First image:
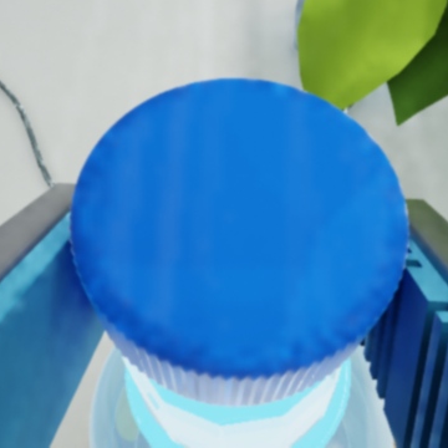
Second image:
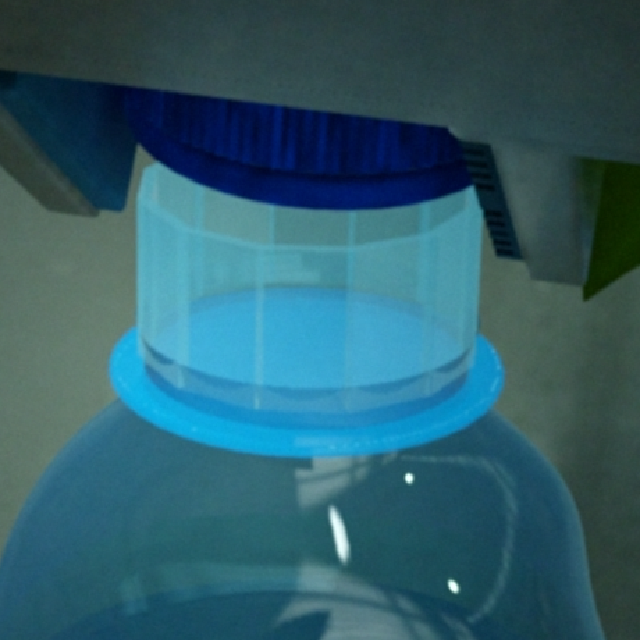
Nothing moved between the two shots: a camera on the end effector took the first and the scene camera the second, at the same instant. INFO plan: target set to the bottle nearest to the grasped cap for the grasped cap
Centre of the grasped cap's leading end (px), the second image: (320, 121)

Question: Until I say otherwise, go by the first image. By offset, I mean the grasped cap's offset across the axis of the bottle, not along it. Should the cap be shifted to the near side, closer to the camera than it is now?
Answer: Yes
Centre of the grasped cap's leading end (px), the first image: (233, 266)

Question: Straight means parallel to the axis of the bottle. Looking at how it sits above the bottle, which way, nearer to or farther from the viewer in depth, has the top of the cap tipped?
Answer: Toward the viewer

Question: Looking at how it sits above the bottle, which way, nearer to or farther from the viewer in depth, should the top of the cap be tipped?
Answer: Away from the viewer
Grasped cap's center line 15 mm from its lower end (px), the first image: (238, 219)
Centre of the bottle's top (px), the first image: (233, 312)
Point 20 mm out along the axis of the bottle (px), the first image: (229, 242)
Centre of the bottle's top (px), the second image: (309, 188)
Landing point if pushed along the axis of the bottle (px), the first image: (234, 284)
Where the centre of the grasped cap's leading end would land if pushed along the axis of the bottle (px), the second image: (319, 171)
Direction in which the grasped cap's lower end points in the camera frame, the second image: [-0.04, 0.84, 0.53]
